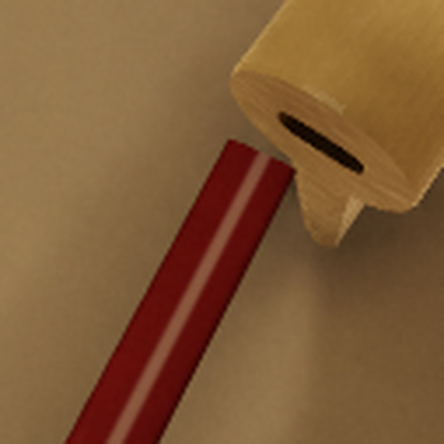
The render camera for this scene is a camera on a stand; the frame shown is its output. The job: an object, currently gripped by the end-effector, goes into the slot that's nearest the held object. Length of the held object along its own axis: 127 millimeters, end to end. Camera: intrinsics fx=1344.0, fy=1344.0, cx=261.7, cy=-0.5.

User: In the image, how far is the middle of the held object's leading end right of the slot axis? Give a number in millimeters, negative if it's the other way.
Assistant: -3.1
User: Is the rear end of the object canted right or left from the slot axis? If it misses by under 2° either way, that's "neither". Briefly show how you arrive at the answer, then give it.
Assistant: Leading end at [261, 156]
20 mm back along its center line: [140, 388]
If it were straight, that would be at [106, 369]
The difference has a component of 38.9 px right
At about 13.79 px/mm, that's 38.9 / 13.79 = 2.8 mm
Its rear end leans asin(2.8 / 20) = 8° that way, so its leading end points left
=> right
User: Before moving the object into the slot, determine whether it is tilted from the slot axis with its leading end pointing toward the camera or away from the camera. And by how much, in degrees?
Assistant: away, 4°
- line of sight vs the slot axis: 73°
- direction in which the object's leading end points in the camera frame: [0.44, -0.79, 0.43]
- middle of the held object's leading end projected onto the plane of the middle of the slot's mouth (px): [292, 113]
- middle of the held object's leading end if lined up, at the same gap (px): [290, 185]
